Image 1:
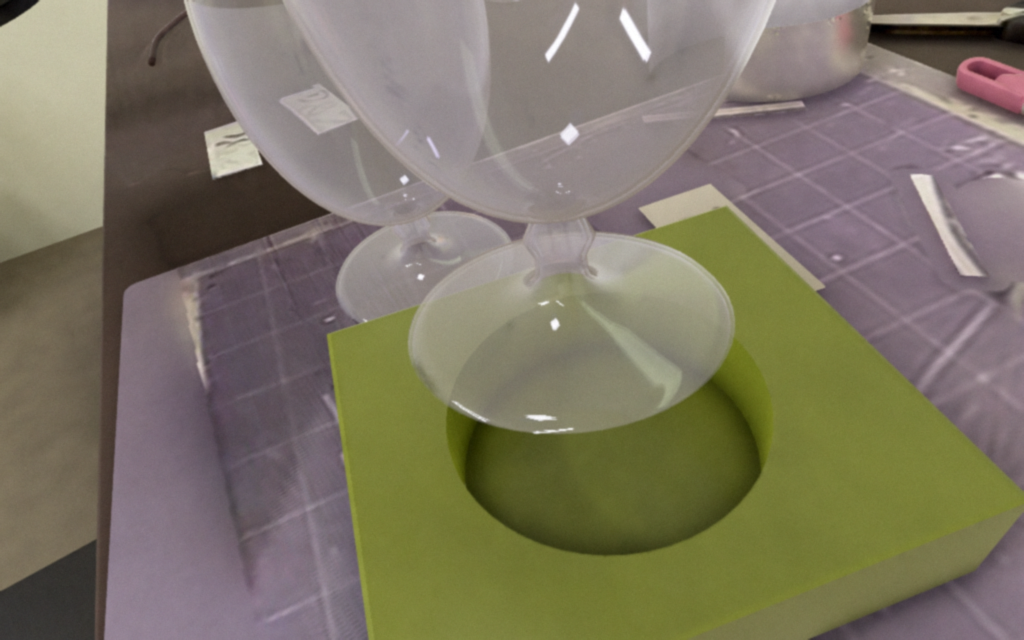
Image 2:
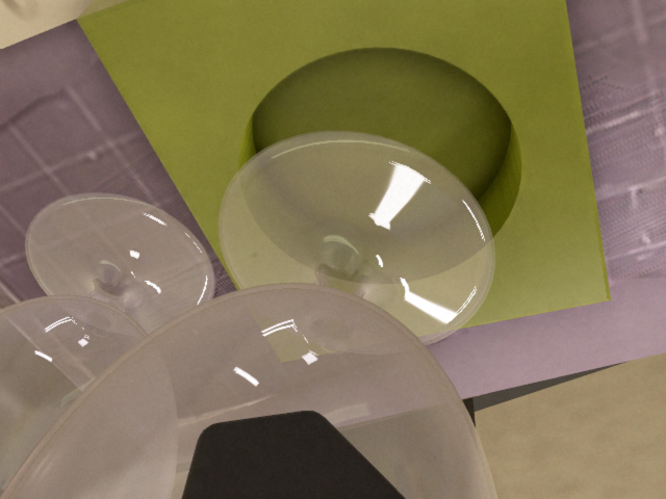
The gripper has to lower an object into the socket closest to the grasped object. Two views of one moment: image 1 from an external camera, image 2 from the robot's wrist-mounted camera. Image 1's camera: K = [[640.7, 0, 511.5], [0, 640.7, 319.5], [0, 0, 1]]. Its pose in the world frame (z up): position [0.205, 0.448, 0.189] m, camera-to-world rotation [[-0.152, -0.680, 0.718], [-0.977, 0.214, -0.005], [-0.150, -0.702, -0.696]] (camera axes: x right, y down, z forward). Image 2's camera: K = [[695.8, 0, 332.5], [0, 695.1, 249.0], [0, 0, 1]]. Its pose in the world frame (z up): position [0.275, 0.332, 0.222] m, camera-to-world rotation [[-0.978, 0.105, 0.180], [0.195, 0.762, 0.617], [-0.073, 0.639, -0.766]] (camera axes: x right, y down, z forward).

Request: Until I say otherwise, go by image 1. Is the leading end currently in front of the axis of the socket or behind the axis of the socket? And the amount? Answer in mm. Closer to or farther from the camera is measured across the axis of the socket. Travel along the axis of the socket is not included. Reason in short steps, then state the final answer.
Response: Image 1: leading end at [566, 317], socket at [602, 401]
Image 2: leading end at [352, 253], socket at [377, 180]
Let g be the gap along the axis, d the offset away from image 1's camera, and s the offset to the right in image 1
s ≈ -5.8 mm
In image 1 it looks 17.9 mm out along the axis: 0.61 g + 0.79 d + 0.03 s = 17.9
In image 2 it looks -5.4 mm across the axis (right is positive): -1.0 d - 0.04 s = -5.4
Solving: g = 22.3 mm, d = 5.6 mm
Final answer: Behind, 5.6 mm
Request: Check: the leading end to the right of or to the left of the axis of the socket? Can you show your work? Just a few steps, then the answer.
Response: Leading end at [566, 317], socket at [602, 401]
Gap along the axis ≈ 22.3 mm
Pushed straight in, it lands at [575, 384]
Its miss has a component of 25.5 px to the left
Scale that way ≈ 4.37 px/mm
Offset = 25.5 / 4.37 = 5.8 mm
Final answer: Left
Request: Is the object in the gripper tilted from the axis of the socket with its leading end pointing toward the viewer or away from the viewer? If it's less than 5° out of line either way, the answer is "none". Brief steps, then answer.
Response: If it were straight, the object would be seen about 45° from end-on
It's seen about 53° from end-on
Its back end leans 53 - 45 = 8° away from the viewer, so its leading end points toward the viewer
Final answer: Toward
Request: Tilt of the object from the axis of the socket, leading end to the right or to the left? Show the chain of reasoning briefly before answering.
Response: Leading end at [566, 317]
50 mm back along its center line: [544, 73]
If it were straight, that would be at [537, 90]
The difference has a component of 8.7 px to the right
At about 6.3 px/mm, that's 8.7 / 6.3 = 1.4 mm
Its back end leans asin(1.4 / 50) = 2° that way, so its leading end points to the left
Final answer: Left
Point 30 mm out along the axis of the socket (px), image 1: [594, 306]
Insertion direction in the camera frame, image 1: [0.15, 0.70, 0.70]
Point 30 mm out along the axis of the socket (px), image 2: [374, 255]
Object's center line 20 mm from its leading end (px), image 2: [335, 309]
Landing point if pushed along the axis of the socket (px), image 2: [356, 199]
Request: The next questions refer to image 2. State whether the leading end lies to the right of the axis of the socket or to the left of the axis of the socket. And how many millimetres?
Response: Left, 5.2 mm
